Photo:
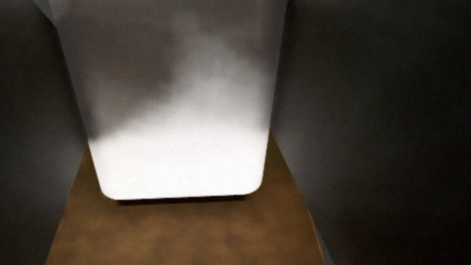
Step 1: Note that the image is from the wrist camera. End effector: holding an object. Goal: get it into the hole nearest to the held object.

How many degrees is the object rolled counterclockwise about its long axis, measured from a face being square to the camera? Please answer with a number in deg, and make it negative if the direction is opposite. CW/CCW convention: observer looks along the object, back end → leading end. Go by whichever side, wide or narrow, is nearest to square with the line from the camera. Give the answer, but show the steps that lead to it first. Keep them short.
Across its leading end, its midline runs from x=103, y=166 to x=258, y=158
Square to the camera, that would run from x=102, y=167 to x=257, y=157
So it's rolled about 1° clockwise
Answer: -1

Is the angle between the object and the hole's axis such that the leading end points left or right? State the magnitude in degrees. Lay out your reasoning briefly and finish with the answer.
Leading end at x=179, y=162
30 mm back along its center line: x=172, y=54
If it were straight, that would be at x=175, y=54
The difference has a component of 2.4 px left
At about 5.19 px/mm, that's 2.4 / 5.19 = 0.5 mm
Its back end leans asin(0.5 / 30) = 1° that way, so its leading end points right
Answer: 1° right

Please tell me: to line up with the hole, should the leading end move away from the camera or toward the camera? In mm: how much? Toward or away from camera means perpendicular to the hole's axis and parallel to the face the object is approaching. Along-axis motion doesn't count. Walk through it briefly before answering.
Leading end at x=179, y=162, hole at x=179, y=167
Gap along the axis ≈ 4.4 mm
Pushed straight in, it lands at x=180, y=175
Its miss has a component of 7.8 px toward the camera
Scale that way ≈ 2.87 px/mm
Offset = 7.8 / 2.87 = 2.7 mm
Answer: 2.7 mm away
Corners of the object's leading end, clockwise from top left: x=107, y=136, x=252, y=128, x=265, y=194, x=98, y=201
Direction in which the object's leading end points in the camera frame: [0.08, 0.67, 0.74]
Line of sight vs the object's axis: 44°
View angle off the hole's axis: 44°
